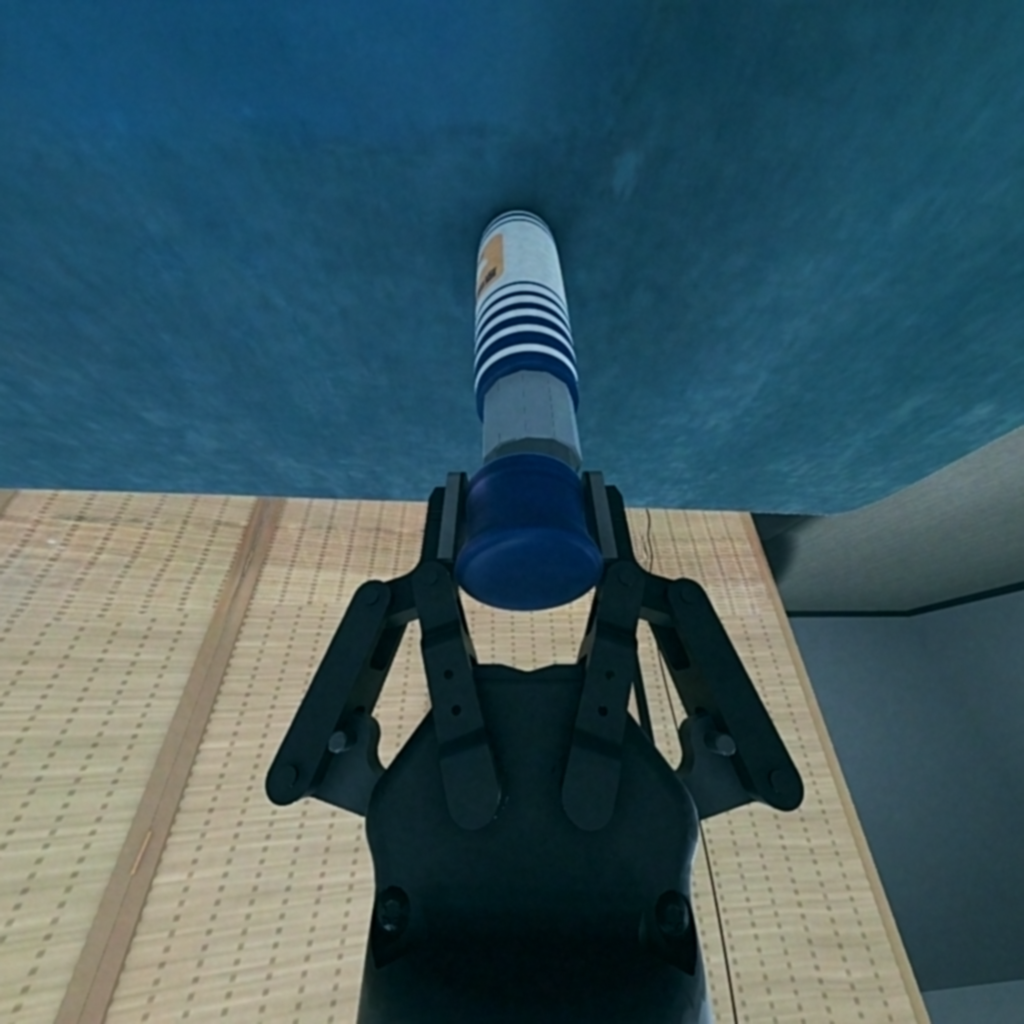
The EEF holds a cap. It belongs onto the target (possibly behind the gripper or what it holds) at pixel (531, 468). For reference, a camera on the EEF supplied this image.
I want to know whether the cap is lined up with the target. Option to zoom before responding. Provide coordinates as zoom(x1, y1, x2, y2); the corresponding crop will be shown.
zoom(410, 420, 670, 680)
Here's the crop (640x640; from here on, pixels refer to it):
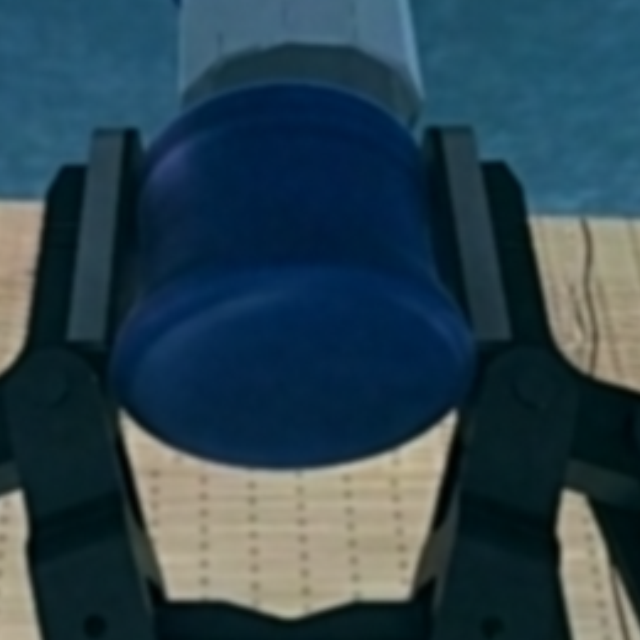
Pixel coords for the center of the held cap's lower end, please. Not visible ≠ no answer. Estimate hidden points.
[281, 193]
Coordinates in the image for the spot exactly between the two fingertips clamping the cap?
[281, 178]
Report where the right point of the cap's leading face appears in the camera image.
[425, 182]
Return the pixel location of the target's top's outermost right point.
[422, 111]
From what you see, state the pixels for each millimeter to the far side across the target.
3.6
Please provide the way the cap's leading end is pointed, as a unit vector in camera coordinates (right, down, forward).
[-0.02, -0.75, 0.66]
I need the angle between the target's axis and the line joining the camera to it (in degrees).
53°
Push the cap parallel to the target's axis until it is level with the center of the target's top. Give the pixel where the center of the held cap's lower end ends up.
[278, 135]
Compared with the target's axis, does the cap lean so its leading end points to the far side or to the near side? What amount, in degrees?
far side, 11°
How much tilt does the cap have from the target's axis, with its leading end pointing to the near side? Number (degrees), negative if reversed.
-11
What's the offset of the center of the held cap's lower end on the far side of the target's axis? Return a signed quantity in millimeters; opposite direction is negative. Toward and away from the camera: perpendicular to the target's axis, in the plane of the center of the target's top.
+4
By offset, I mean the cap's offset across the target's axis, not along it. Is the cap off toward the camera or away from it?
away
